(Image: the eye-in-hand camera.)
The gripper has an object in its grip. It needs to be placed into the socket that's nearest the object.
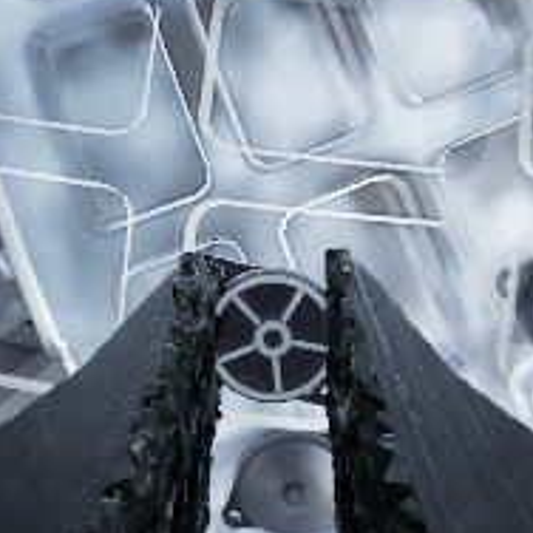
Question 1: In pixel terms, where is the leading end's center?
[272, 330]
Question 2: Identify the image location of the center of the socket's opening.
[323, 301]
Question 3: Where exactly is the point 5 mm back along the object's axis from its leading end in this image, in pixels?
[272, 336]
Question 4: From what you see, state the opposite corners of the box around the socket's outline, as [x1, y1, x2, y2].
[167, 193, 475, 396]
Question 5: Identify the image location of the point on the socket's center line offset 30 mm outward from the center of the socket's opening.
[347, 347]
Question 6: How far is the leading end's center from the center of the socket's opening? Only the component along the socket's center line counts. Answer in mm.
Hard to tell when looking along the axis: probably 0 to 9 mm. A look from the side would help.
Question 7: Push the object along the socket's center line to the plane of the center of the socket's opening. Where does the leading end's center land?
[272, 329]
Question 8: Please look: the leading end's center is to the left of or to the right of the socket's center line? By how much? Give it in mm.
Left, 7.3 mm
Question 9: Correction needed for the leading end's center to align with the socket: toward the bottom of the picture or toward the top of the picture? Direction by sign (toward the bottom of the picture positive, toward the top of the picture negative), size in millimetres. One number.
-4.1
